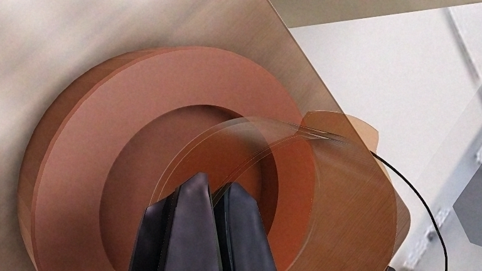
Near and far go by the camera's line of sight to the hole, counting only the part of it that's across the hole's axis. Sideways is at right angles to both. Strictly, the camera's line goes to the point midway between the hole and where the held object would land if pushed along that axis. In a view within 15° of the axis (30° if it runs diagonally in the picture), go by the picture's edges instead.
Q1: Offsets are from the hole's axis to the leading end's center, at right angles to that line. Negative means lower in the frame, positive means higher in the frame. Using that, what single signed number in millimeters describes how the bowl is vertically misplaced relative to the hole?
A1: +4 mm
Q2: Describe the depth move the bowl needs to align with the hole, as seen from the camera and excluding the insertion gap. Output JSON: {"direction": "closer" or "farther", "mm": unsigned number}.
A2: {"direction": "closer", "mm": 6}
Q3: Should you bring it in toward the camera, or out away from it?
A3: In toward the camera
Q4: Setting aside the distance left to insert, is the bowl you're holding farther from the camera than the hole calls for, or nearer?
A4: Farther
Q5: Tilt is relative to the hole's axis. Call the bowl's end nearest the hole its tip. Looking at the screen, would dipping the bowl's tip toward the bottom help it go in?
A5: Yes
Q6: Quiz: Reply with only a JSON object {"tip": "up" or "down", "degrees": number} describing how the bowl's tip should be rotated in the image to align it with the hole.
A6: {"tip": "down", "degrees": 6}
